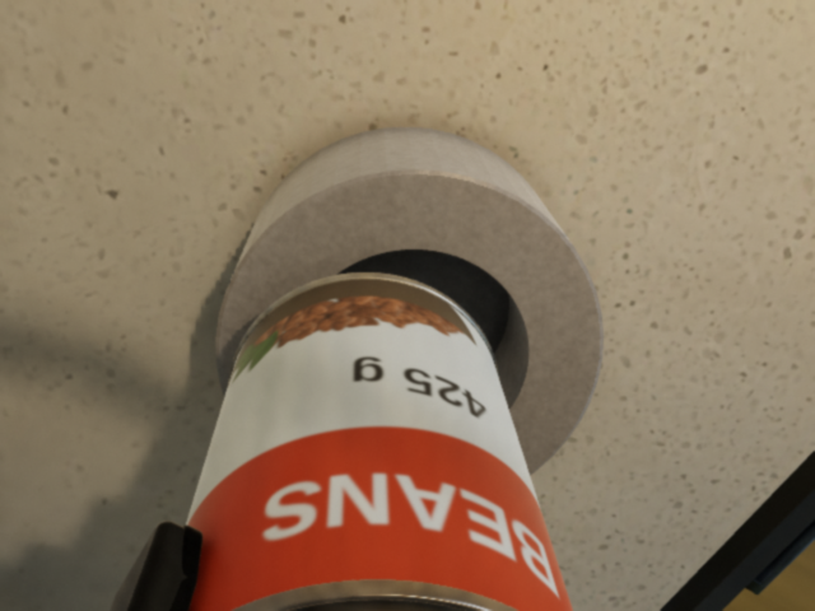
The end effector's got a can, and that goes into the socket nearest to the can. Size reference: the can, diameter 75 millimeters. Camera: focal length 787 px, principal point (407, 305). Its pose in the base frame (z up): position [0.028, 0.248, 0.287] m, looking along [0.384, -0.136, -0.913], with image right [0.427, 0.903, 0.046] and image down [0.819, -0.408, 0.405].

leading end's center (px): (365, 396)
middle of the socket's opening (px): (411, 360)
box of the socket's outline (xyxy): [292, 249, 528, 459]
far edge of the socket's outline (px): (415, 459)
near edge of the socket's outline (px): (407, 249)
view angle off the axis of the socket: 28°
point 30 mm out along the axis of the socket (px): (416, 409)
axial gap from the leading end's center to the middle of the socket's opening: 33 mm
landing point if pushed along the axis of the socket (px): (365, 342)
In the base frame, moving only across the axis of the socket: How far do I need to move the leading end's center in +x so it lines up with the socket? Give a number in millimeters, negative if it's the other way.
12
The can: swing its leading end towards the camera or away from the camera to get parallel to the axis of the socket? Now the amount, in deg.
1° away
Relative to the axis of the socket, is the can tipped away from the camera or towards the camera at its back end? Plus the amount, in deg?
1° away
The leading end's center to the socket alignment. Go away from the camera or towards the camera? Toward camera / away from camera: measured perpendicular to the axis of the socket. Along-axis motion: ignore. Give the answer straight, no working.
away
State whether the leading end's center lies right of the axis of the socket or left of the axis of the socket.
left
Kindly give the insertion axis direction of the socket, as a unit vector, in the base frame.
[0.00, 0.00, -1.00]
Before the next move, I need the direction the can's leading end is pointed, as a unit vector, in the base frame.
[-0.01, 0.00, -1.00]
